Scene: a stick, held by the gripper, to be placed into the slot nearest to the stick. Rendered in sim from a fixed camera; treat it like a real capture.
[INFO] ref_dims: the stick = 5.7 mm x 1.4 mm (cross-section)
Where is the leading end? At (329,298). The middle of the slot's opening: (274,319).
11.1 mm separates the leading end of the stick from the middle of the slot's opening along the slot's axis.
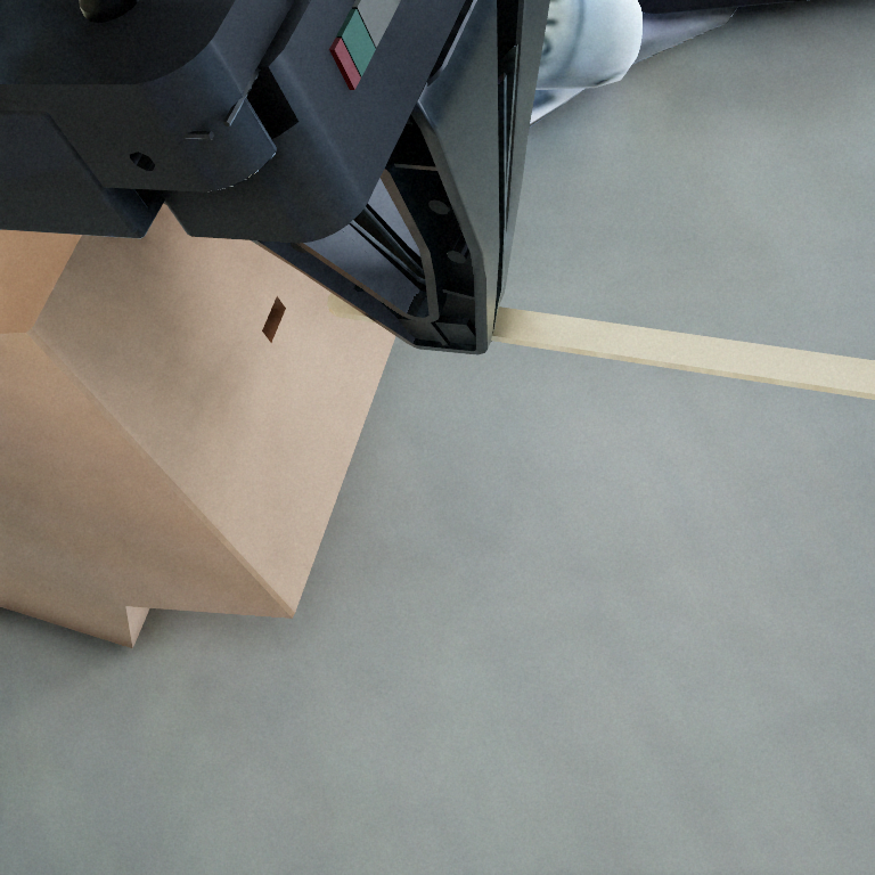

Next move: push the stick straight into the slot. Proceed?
Not yet. Tilt the stick's back end 10 degrees up in the image and 4 degrees toward the camera, pivoting on its leading end. Shift the stick 3 mm down in the image. Then slide it straight in.

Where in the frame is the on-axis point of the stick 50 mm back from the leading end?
(618,341)

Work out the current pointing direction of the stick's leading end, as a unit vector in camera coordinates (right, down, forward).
[-0.91, -0.17, 0.38]

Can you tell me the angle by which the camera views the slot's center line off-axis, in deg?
56 degrees

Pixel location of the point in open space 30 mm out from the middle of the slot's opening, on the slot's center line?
(430,312)

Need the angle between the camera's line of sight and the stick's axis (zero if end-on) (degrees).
62 degrees

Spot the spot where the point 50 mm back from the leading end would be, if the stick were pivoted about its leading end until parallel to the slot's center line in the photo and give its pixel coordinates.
(614,284)

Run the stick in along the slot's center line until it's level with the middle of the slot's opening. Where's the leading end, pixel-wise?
(273,301)

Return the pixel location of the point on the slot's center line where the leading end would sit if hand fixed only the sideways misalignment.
(329,317)

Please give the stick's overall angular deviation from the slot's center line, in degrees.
11 degrees
